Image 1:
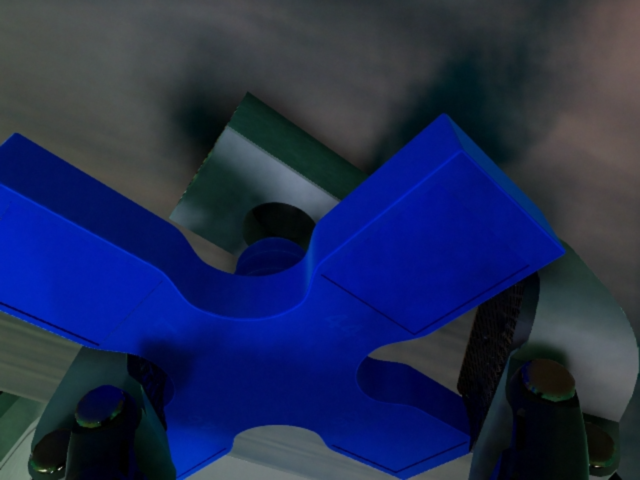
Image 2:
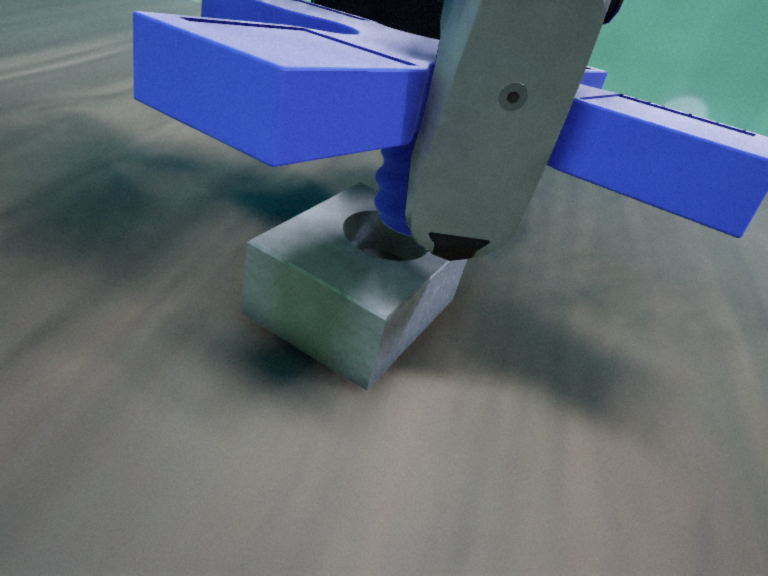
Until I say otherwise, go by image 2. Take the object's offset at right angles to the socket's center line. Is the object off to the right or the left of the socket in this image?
The right
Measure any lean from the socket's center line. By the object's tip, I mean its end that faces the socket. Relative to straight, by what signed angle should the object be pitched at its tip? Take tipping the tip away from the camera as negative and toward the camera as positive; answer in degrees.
-7.0°
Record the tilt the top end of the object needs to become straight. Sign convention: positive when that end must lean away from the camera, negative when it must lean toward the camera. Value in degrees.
-7.0°
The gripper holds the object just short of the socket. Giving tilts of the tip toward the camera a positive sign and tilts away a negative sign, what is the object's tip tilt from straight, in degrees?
+7.0°
